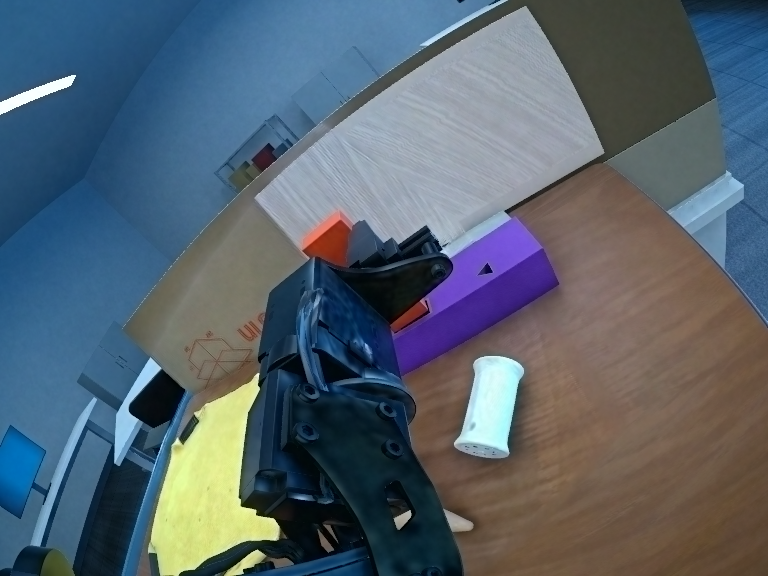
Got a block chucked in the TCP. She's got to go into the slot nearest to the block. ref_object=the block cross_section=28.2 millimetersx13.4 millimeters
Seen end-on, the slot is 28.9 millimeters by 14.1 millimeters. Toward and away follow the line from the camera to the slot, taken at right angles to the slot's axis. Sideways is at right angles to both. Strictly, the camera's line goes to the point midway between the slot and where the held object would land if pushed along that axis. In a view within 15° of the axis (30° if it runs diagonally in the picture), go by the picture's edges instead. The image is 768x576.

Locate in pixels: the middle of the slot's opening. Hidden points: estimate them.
(410, 316)
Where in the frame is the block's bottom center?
(409, 315)
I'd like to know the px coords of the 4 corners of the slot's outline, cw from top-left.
(392, 320), (426, 299), (430, 312), (394, 334)
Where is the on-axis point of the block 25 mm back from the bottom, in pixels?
(387, 294)
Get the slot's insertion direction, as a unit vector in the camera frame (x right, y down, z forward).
[0.60, 0.62, 0.51]
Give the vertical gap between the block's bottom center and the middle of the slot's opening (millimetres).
2
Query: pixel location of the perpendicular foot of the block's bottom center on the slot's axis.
(409, 315)
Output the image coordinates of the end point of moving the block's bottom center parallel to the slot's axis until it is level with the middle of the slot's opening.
(410, 316)
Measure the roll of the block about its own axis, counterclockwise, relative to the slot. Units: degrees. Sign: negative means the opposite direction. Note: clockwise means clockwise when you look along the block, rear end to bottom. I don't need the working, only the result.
3
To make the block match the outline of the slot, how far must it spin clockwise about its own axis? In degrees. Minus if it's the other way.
3
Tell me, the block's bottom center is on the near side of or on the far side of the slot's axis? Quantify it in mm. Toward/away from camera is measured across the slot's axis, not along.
0 mm
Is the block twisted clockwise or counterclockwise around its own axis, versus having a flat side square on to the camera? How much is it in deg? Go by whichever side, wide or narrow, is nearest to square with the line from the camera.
19° clockwise
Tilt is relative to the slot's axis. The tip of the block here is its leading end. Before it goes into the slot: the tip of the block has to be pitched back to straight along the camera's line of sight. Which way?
Toward the lens
